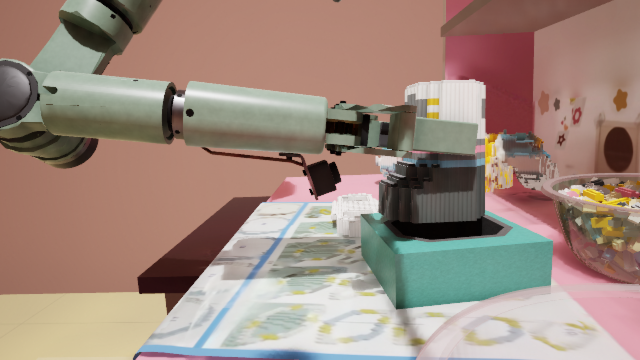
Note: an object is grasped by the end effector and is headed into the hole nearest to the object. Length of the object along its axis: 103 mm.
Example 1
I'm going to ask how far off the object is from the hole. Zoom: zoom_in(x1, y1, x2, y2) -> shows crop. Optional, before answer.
zoom_in(310, 60, 530, 280)
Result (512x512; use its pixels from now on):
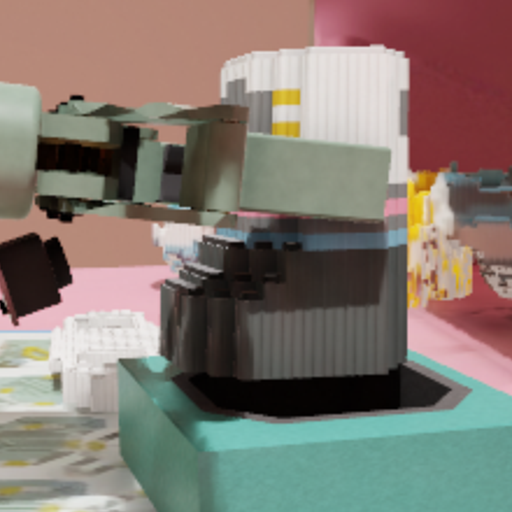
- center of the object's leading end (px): (278, 358)
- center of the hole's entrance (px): (314, 383)
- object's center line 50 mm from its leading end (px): (279, 215)
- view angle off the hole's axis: 74 deg
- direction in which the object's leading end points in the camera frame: [0.02, 0.99, 0.11]
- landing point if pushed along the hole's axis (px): (278, 378)
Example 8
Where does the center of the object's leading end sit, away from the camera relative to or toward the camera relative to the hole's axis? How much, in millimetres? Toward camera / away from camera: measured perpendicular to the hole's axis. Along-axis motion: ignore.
Hard to tell from this view: probably between 0 mm and 13 mm away. I'd look again from closer, or from another side.
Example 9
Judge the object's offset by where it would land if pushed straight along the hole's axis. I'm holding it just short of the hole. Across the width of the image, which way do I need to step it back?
To the right.
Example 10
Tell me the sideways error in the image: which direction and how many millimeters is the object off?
Left, 12 mm
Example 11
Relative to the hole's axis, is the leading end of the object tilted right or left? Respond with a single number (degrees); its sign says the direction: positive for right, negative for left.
-1
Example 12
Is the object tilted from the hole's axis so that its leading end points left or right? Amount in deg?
left, 1 deg
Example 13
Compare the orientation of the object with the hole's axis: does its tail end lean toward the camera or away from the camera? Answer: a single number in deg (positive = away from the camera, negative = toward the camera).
3
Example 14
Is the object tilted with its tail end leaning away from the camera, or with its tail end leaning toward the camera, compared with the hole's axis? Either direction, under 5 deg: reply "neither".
neither
